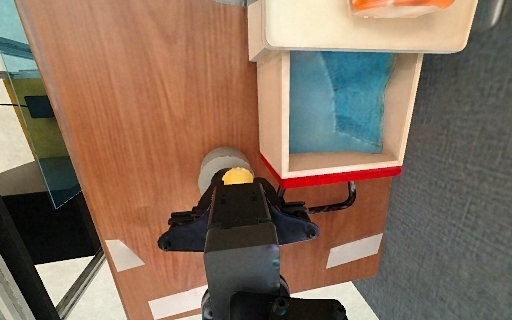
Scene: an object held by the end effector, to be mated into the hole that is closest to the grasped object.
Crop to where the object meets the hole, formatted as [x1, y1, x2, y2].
[180, 120, 280, 220]
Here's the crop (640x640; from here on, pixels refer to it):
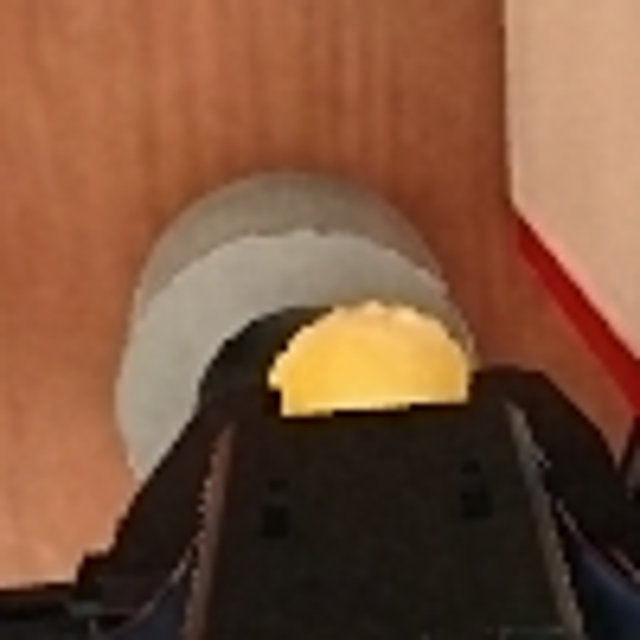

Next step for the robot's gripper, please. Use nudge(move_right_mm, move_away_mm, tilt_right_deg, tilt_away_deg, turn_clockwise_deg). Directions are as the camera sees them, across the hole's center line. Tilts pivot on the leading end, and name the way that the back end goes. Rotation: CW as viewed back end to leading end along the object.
nudge(-10.5, 1.1, 4, -4, 0)
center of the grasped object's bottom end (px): [369, 388]
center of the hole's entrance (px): [302, 402]
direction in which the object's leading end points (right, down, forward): [-0.12, -0.37, 0.92]
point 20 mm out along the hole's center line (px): [310, 458]
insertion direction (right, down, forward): [-0.18, -0.30, 0.94]
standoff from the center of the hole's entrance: 2.4 mm
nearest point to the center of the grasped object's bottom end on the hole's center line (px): [303, 408]
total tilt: 5°
